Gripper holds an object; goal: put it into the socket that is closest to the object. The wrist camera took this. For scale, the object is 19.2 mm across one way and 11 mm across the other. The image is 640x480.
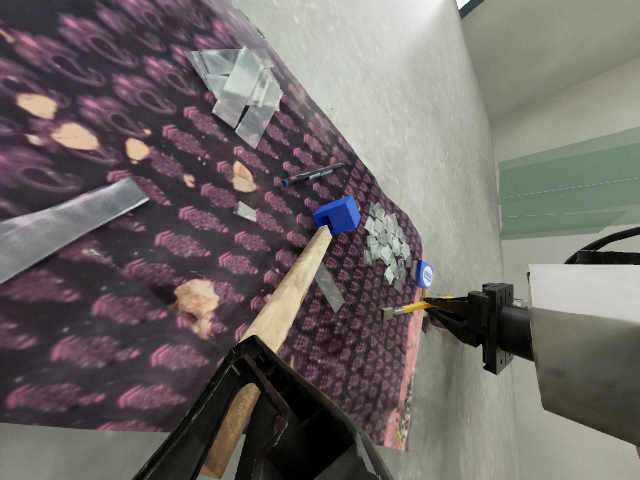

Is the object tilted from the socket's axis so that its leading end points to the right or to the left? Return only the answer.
Left
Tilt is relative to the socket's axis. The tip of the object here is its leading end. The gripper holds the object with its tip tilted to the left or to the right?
The tip is tilted to the left.
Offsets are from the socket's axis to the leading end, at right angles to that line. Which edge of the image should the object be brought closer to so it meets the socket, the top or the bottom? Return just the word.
top
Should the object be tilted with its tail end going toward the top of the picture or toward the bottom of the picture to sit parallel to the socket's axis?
Down
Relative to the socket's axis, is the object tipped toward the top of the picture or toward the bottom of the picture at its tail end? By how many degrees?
5 deg up
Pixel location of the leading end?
(325, 232)
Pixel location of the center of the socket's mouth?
(325, 224)
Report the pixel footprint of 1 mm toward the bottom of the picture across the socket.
0.6
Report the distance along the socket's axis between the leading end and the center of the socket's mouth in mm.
Can't tell exactly from this far: roughly 15 to 42 mm. A closer look would help.
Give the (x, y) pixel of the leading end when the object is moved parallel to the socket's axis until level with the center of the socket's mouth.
(329, 226)
